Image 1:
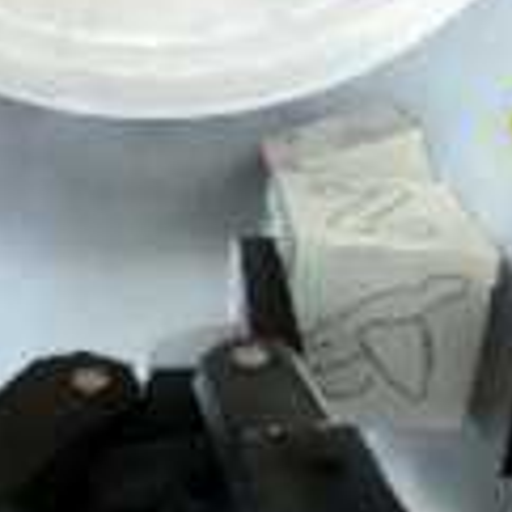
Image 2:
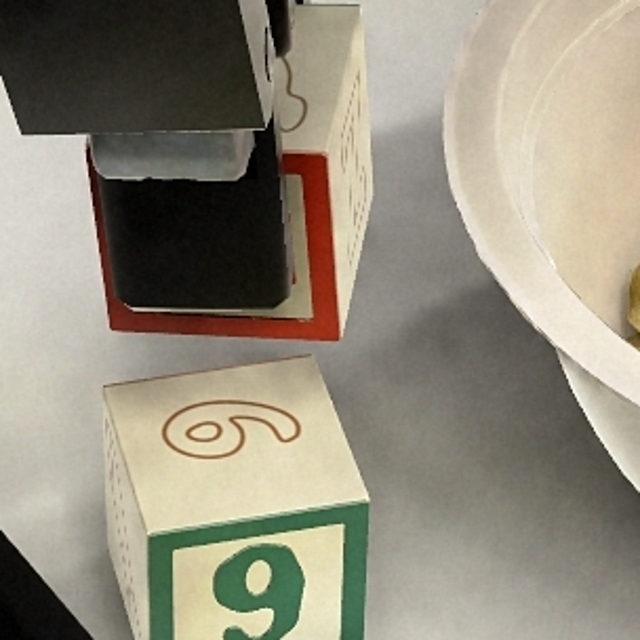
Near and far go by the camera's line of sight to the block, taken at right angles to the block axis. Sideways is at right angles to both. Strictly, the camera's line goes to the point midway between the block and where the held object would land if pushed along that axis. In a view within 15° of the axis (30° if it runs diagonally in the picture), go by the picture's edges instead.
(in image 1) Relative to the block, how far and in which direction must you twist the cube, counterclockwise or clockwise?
Twist it 22° counterclockwise.
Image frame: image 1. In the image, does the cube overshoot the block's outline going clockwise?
Yes.
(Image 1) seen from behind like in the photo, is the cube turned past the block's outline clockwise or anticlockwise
clockwise
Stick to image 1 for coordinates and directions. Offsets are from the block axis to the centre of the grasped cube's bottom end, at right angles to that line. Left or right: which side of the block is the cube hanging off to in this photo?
left
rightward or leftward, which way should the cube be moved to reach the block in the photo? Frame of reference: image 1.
rightward
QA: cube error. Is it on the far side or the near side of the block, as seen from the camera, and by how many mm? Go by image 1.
Near side, 4 mm
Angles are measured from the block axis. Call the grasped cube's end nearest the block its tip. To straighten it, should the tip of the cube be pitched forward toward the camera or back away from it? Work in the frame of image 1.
The tip should be pitched back away from the camera.
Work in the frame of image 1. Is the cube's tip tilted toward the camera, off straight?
Yes.
